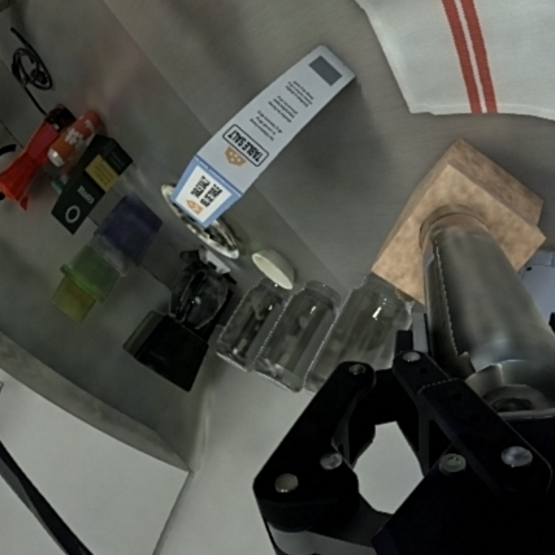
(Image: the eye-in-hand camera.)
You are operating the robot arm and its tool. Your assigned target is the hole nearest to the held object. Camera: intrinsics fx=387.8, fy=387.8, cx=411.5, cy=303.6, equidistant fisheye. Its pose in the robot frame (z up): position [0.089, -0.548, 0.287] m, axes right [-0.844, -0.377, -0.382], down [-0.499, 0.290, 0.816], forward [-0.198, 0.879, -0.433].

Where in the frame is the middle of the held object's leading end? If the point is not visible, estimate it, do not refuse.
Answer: [453, 235]
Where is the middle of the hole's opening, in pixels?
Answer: [452, 239]
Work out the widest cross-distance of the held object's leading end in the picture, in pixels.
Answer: 65
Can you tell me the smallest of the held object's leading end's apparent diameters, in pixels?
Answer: 62
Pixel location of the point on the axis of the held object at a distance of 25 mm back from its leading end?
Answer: [456, 244]
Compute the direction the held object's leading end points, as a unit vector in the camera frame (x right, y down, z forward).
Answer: [0.00, -0.45, 0.89]
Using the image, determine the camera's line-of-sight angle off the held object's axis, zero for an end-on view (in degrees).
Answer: 17
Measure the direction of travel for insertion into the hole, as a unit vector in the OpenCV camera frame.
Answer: [0.08, -0.48, 0.87]
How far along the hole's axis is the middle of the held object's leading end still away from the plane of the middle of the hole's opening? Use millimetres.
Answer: Hard to tell from this far: roughly 0 to 26 mm. A closer look would help.
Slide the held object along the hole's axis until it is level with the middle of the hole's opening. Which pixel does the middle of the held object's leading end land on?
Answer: [453, 234]
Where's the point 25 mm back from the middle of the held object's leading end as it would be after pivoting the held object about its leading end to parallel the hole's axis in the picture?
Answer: [454, 245]
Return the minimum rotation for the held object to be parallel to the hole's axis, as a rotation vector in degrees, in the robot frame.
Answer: [-4, 2, 2]
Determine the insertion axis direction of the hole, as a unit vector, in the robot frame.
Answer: [0.00, 0.60, -0.80]
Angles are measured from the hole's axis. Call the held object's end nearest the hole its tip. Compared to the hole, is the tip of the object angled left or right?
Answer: Left.
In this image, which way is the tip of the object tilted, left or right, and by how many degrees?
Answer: Left, 4 degrees
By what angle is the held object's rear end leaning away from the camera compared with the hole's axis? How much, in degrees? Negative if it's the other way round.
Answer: -1
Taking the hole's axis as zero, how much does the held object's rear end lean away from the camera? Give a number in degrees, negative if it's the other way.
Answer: -1
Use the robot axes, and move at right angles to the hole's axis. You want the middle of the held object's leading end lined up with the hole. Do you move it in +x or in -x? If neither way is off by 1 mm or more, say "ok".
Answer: -x
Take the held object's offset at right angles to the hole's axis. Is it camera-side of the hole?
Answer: Yes.
